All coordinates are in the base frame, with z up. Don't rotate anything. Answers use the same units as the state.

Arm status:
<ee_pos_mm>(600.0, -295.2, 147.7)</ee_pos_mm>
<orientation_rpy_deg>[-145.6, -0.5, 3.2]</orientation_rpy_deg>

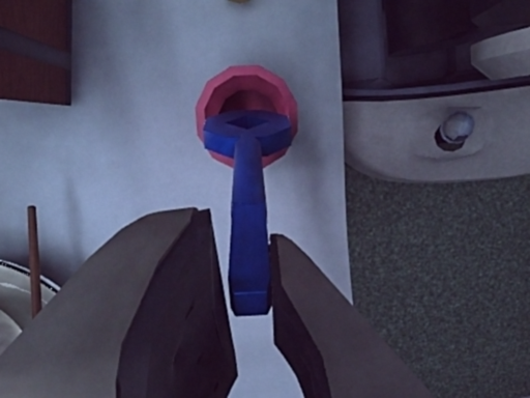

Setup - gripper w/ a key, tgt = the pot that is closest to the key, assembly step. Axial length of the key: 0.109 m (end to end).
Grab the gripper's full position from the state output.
(600.0, -295.2, 147.7)
